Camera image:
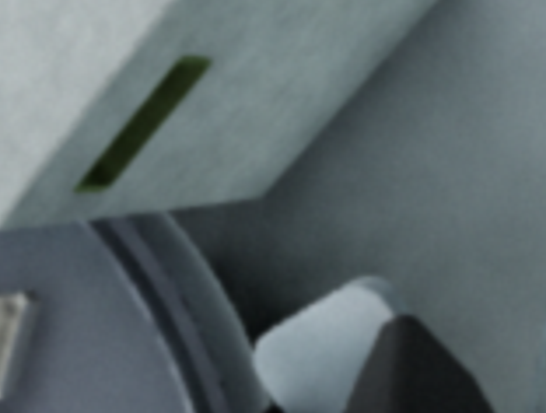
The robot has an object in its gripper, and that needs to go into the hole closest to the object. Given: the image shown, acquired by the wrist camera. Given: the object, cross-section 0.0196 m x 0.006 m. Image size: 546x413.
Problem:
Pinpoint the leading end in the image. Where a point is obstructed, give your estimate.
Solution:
(310, 307)
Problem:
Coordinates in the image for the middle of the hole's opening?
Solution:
(142, 126)
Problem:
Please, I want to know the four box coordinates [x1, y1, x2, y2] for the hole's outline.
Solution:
[76, 61, 208, 187]
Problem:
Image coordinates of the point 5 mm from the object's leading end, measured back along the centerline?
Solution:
(332, 342)
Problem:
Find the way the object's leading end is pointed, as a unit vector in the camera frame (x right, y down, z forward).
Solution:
[-0.53, -0.83, 0.16]
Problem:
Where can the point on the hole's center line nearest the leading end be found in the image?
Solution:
(301, 306)
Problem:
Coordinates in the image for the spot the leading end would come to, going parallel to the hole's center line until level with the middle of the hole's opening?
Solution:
(155, 134)
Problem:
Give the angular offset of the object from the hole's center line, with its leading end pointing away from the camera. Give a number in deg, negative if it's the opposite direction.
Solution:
-11
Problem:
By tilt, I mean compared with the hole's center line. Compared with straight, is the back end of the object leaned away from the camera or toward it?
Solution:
Away from the camera
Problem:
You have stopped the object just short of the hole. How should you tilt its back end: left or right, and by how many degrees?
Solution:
Right, 11°
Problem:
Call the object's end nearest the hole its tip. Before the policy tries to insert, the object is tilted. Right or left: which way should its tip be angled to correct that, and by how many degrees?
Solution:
Left, 11 degrees
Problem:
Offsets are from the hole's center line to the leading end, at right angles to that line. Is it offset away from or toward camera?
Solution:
Away
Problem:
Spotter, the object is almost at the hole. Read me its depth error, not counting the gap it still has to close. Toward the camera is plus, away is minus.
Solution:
-4.7 mm
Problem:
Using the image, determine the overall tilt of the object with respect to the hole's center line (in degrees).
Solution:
15°
